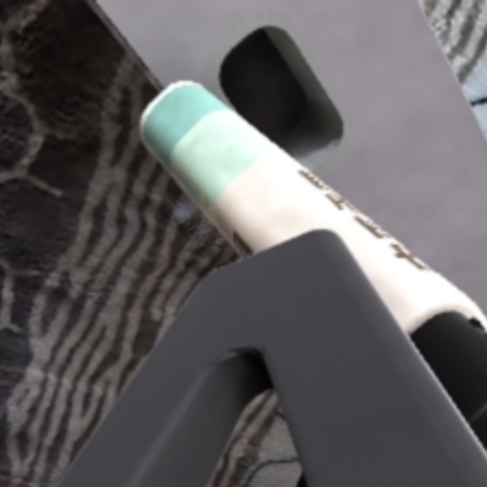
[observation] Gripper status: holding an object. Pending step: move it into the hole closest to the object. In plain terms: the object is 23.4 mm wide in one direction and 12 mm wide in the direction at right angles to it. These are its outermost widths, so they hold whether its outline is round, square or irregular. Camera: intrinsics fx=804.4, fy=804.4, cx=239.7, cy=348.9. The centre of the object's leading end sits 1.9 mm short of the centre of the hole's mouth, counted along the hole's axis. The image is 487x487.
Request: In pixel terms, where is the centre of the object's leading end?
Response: x=204, y=151
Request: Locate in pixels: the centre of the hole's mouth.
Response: x=283, y=104
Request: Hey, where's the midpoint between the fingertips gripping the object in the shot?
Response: x=332, y=336
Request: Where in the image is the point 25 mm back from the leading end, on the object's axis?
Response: x=269, y=214
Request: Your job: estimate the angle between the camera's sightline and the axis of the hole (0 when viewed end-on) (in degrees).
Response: 26 degrees
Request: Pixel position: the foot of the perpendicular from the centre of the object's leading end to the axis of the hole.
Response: x=288, y=108
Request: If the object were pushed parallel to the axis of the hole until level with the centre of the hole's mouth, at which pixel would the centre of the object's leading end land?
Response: x=200, y=147
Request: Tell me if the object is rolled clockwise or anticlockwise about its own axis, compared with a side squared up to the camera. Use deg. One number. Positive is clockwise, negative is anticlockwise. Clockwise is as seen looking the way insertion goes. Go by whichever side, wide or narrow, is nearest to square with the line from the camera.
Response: 4
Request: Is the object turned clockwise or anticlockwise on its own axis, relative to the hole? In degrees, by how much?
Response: anticlockwise, 3 degrees
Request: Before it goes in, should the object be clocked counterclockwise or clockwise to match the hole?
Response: clockwise
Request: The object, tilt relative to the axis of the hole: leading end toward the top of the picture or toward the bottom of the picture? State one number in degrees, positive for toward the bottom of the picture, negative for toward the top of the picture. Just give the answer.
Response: -1
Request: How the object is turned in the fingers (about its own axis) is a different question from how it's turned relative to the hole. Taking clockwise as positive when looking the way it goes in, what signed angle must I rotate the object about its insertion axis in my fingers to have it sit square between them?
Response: 3°
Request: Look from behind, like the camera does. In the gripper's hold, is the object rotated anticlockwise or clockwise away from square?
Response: It's rotated anticlockwise by 3 degrees.
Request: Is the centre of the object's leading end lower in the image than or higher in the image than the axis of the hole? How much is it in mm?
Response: lower, 5 mm
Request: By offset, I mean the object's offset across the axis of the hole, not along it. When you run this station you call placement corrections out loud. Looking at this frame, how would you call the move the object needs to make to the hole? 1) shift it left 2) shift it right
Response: 2
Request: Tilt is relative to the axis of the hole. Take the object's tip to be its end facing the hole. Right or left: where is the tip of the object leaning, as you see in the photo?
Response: left
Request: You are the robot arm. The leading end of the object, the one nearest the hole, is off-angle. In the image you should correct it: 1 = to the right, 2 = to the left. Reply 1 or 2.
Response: 1
